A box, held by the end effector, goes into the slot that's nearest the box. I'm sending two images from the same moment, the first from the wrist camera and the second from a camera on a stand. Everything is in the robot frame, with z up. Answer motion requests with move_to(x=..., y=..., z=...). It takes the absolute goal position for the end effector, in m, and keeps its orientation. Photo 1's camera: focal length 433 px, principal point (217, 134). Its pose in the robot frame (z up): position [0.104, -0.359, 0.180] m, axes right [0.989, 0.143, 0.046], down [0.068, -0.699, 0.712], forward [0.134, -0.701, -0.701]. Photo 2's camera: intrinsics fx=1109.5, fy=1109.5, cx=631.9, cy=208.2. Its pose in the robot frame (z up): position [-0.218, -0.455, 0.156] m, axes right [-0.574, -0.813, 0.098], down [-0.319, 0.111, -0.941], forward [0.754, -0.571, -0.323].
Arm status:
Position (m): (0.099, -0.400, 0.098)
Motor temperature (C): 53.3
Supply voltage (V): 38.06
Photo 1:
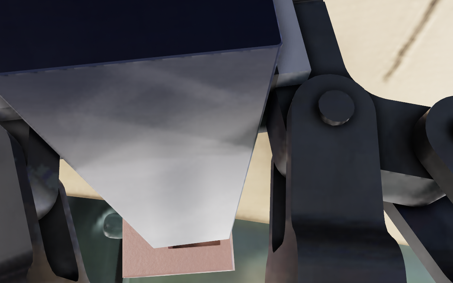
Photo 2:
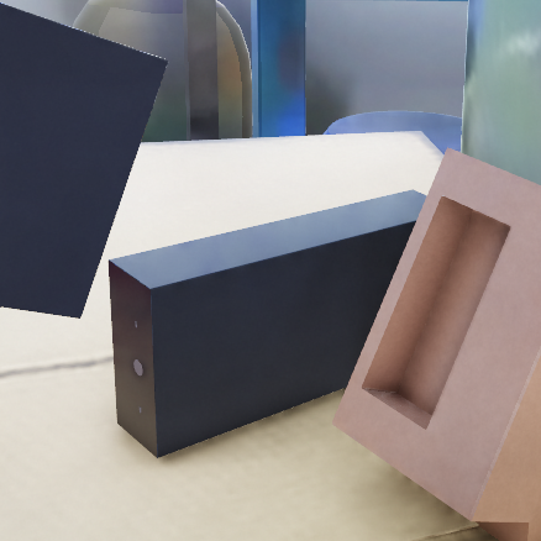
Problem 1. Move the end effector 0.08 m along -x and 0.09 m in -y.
move_to(x=0.019, y=-0.490, z=0.098)
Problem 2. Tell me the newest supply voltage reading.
38.06 V
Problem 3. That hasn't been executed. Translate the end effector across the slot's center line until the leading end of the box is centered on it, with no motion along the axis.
move_to(x=0.084, y=-0.398, z=0.087)
